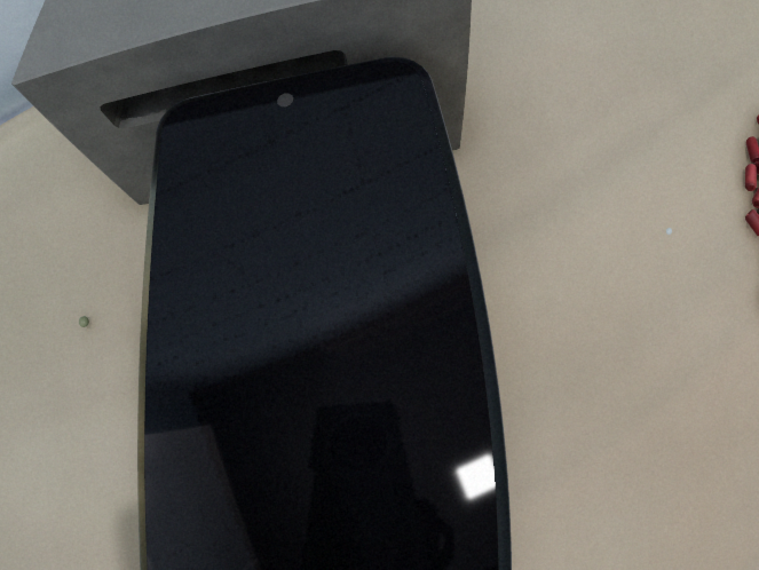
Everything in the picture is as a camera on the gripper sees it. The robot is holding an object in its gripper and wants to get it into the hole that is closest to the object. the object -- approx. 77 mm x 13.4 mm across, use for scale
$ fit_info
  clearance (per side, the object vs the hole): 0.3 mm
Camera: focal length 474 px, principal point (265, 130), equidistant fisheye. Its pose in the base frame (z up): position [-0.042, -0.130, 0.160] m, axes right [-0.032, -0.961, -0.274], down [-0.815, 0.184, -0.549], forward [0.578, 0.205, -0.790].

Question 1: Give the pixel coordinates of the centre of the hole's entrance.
(218, 92)
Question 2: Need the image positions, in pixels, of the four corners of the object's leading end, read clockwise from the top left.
(171, 99), (406, 50), (408, 78), (188, 121)
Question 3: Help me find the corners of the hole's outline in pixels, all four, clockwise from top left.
(96, 105), (343, 48), (351, 80), (118, 130)
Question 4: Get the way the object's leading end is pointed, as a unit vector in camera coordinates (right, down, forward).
[-0.03, -0.83, 0.55]
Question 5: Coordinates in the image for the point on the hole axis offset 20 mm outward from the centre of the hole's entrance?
(216, 148)
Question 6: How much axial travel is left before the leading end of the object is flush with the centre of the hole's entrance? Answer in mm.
4 mm
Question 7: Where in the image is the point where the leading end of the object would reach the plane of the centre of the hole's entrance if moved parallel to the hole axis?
(288, 77)
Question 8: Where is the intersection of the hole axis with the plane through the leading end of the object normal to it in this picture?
(218, 103)
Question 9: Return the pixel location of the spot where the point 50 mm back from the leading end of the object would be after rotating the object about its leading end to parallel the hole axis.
(302, 258)
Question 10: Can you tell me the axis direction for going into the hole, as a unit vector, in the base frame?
[1.00, 0.00, 0.00]
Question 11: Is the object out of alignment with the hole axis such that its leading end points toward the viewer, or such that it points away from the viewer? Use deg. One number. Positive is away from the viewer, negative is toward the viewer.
-2
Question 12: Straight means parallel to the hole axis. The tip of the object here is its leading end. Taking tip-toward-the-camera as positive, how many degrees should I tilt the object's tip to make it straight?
-2 degrees
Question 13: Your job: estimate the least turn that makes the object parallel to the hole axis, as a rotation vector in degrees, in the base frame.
[0, 2, 1]
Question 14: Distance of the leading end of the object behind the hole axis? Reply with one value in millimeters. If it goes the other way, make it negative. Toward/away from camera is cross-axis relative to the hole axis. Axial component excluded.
-6
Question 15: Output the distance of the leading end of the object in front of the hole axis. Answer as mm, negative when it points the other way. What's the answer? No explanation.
6
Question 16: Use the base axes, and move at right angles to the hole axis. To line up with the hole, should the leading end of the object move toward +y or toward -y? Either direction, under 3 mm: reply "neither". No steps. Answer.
+y
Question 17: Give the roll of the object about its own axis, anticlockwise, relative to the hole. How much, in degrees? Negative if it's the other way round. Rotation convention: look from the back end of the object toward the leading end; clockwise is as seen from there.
0
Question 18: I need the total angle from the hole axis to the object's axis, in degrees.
2°
